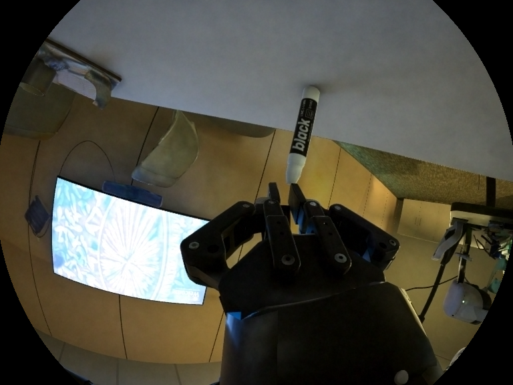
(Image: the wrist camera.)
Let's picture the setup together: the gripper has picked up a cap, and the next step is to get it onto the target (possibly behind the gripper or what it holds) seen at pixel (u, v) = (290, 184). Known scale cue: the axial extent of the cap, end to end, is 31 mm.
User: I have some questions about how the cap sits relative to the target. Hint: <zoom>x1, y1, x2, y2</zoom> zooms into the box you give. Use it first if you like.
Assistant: <zoom>220, 130, 320, 230</zoom>
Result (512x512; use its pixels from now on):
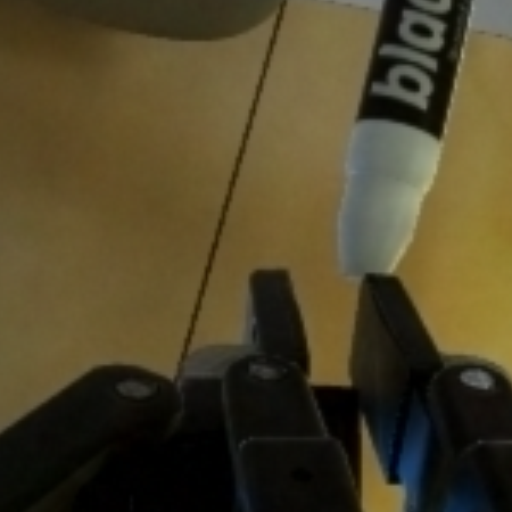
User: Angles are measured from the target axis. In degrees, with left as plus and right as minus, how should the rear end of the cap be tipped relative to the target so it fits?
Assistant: +12°
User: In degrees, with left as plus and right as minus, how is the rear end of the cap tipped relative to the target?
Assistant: -12°
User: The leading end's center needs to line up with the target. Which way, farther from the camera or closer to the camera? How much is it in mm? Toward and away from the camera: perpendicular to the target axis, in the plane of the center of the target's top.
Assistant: Unclear from this view: probably between 12 mm closer and 7 mm farther. I'd look again from closer, or from another side.
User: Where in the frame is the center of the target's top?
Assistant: (361, 280)
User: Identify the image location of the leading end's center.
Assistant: (318, 385)
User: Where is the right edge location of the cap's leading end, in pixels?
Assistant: (361, 387)
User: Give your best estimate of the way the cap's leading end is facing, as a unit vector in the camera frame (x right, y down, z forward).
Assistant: [0.06, -1.00, 0.04]
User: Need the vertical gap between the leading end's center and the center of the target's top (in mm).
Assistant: 21 mm
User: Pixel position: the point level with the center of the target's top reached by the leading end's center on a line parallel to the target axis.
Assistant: (348, 276)
